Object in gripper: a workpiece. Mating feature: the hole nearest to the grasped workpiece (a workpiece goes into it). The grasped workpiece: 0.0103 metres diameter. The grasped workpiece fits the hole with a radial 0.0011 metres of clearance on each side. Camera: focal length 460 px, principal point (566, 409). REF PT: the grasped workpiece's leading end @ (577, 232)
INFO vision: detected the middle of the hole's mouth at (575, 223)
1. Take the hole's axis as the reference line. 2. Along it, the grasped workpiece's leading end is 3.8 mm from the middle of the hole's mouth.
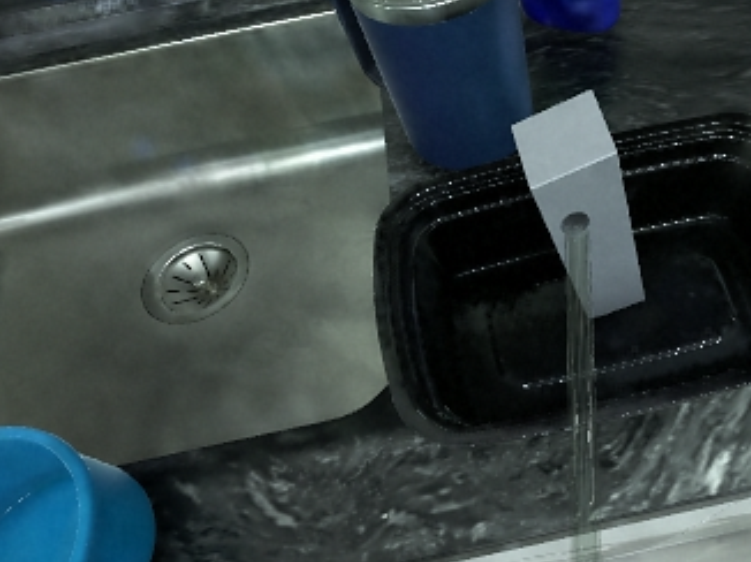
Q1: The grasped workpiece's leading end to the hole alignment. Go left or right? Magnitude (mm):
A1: Right, 0.2 mm

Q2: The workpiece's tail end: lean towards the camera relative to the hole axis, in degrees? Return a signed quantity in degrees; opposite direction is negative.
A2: -1

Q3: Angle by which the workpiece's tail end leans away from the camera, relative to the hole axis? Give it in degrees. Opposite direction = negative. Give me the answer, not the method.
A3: 1

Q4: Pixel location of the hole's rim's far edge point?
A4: (578, 233)

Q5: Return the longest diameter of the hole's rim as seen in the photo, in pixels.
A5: 30 px

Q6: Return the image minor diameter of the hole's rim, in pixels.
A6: 21 px

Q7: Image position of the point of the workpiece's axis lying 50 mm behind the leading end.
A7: (580, 341)

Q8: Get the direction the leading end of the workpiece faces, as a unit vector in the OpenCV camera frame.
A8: [-0.02, -0.96, 0.29]

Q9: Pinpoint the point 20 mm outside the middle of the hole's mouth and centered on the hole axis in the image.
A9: (587, 261)

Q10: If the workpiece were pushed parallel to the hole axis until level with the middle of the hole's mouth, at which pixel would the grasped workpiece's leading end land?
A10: (574, 225)

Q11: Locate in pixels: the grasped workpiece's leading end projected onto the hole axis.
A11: (577, 230)

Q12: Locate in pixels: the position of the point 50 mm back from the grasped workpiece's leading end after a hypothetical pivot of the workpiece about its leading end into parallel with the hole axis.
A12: (611, 333)

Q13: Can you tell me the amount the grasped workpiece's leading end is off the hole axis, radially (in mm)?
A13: 0.8 mm
